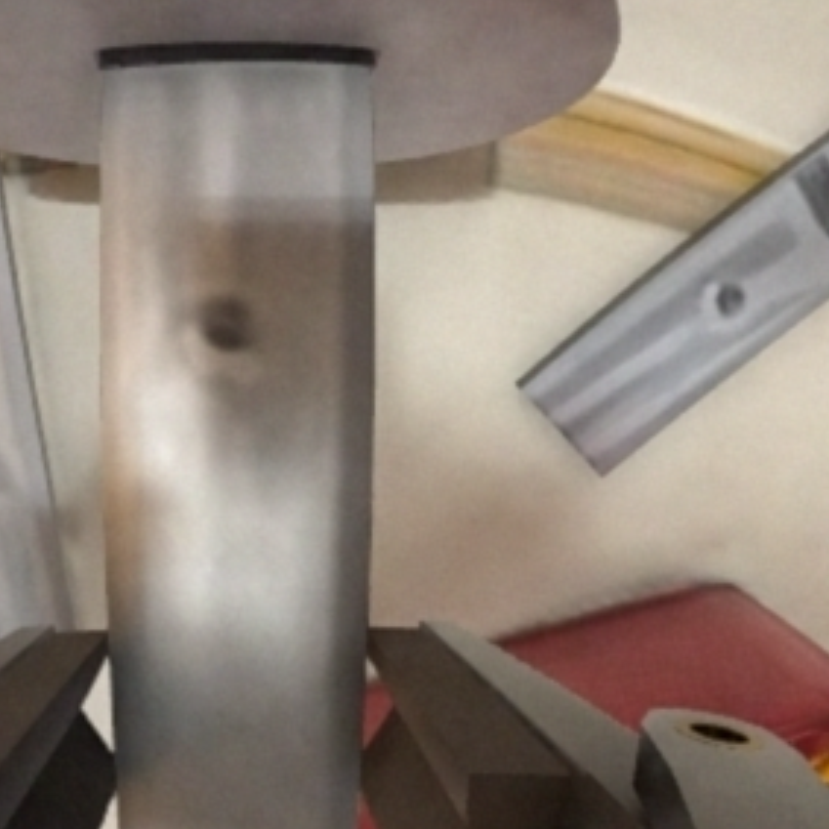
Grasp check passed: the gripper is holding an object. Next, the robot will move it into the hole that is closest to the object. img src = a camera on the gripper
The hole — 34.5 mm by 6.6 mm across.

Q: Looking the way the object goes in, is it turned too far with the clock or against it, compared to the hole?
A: Against it
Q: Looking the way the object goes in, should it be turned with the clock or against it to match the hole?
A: With it
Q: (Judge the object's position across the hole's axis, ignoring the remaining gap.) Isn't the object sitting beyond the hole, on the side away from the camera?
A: Yes
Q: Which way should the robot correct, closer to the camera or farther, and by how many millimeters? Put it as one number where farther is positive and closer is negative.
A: -2.7 mm
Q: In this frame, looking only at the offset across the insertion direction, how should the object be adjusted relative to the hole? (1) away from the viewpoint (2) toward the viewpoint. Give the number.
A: 2
